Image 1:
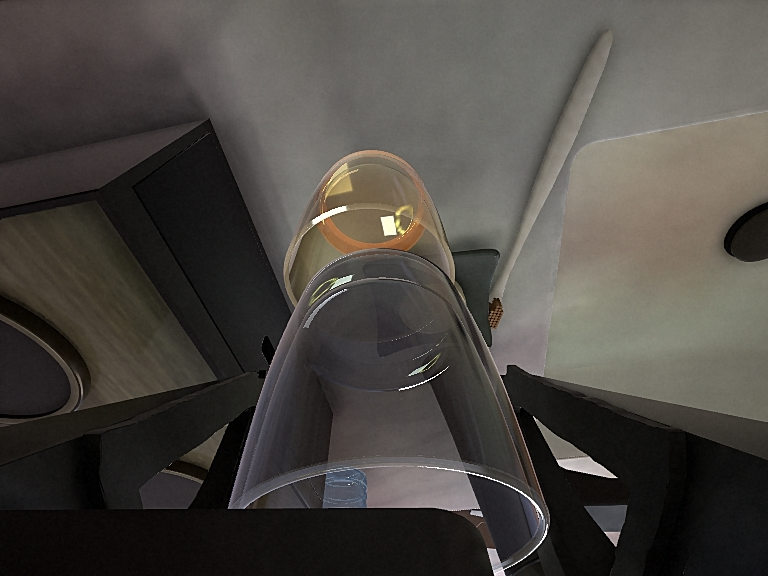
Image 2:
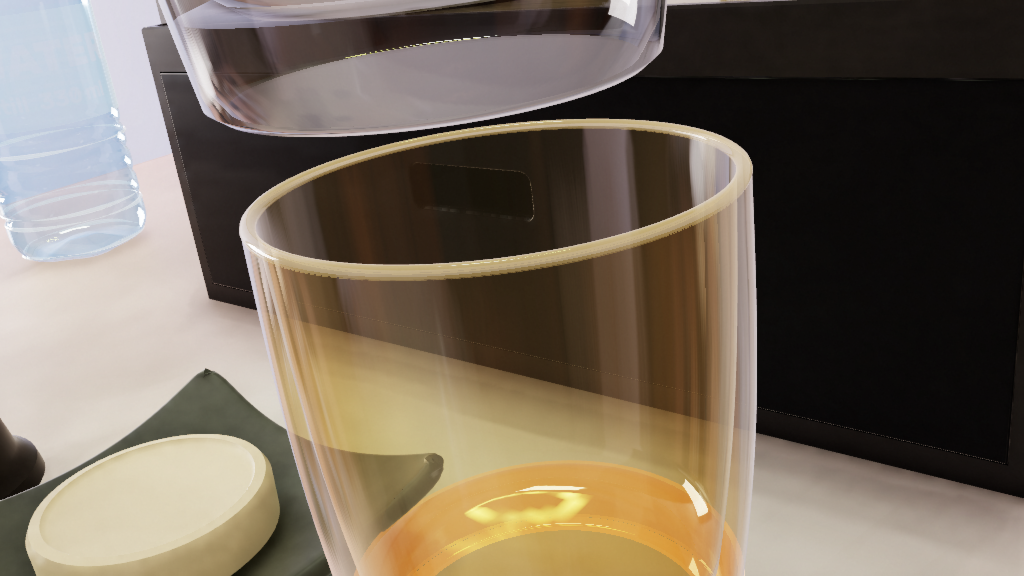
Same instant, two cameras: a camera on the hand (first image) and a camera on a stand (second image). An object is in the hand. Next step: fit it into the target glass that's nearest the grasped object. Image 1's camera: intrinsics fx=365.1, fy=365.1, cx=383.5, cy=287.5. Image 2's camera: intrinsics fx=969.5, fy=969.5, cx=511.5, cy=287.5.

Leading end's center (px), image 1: (380, 314)
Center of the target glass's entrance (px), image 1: (369, 283)
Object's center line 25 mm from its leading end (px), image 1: (381, 362)
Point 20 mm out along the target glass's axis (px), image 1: (368, 315)
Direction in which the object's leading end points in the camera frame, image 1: [-0.03, -0.59, 0.81]
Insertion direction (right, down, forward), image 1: [-0.01, -0.60, 0.80]
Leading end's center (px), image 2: (435, 79)
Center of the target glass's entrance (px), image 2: (493, 177)
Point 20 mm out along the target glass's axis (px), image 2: (475, 34)
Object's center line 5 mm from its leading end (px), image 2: (430, 42)
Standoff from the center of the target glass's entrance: 0.0146 m
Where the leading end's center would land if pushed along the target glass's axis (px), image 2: (450, 182)
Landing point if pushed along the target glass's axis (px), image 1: (380, 291)
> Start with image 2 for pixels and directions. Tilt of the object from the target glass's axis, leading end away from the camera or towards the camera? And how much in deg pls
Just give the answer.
1° away
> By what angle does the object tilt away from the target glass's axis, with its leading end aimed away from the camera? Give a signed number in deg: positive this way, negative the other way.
1
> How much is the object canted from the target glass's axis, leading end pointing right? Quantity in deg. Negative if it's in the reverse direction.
0
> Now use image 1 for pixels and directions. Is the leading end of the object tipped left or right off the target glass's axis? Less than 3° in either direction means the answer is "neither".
neither
